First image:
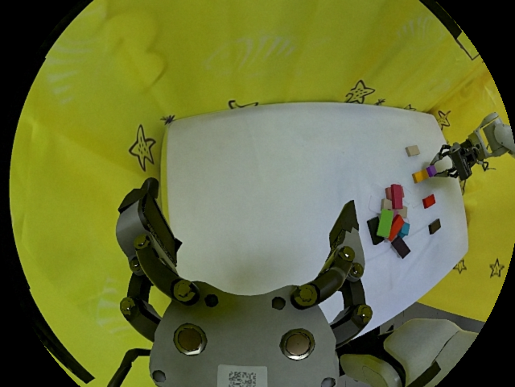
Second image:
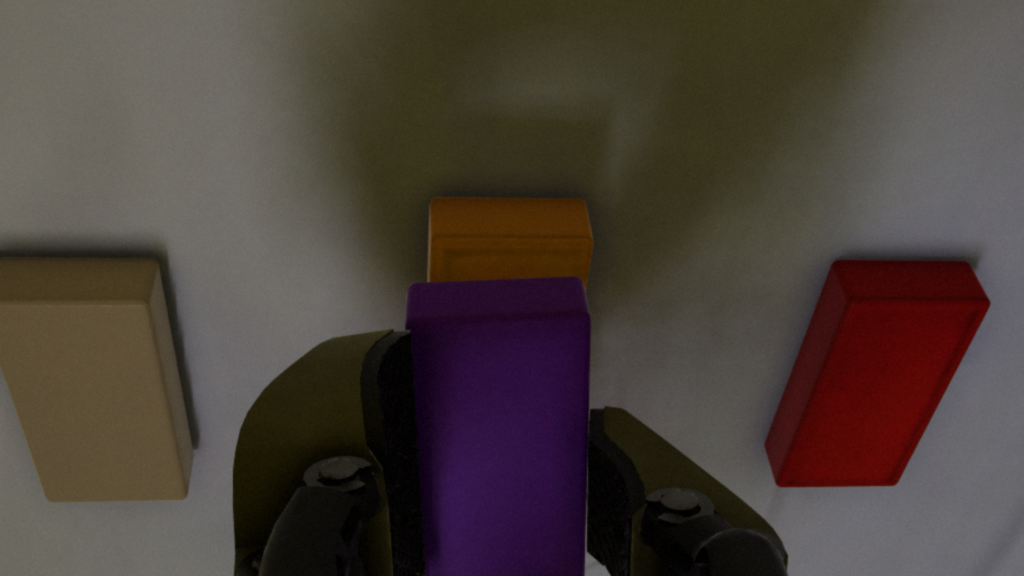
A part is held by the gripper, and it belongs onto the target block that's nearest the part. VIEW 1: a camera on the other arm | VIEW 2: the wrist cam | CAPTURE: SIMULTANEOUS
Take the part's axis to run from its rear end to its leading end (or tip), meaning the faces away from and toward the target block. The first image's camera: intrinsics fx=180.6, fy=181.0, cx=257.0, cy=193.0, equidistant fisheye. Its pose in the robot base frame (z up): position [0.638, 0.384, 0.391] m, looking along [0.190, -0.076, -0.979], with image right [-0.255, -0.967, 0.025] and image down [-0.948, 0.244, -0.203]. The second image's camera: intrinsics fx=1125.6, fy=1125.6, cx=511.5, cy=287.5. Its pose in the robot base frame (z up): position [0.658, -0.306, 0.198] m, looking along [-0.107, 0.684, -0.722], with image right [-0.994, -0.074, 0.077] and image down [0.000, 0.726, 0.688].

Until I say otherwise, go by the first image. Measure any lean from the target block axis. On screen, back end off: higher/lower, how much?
Higher, 2°
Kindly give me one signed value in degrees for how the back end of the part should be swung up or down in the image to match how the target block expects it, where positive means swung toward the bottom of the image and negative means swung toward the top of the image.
+2°
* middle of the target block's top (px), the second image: (497, 406)
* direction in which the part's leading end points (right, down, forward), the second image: [-0.06, -0.51, 0.86]
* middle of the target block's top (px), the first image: (423, 174)
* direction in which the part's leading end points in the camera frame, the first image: [-0.23, 0.28, 0.93]
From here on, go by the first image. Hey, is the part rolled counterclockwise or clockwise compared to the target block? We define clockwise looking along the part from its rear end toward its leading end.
counterclockwise
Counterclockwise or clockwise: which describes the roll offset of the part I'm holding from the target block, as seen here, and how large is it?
Counterclockwise, 4°.
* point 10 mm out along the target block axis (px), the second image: (500, 444)
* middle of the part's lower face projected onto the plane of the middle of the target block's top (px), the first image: (425, 173)
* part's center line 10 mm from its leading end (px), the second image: (501, 456)
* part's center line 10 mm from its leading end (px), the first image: (432, 170)
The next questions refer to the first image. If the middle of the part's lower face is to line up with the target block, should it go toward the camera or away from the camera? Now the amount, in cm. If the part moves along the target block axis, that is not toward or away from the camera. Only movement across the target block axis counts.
1.88 cm toward
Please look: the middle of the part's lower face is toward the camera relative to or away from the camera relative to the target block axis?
away
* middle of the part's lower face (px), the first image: (430, 171)
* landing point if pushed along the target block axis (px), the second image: (491, 342)
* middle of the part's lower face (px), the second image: (498, 420)
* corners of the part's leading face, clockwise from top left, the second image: (406, 280), (583, 273), (577, 539), (425, 547)
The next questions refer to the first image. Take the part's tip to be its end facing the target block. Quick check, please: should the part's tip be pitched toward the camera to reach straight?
No
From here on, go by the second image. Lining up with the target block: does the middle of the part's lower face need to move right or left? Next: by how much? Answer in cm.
0.00 cm
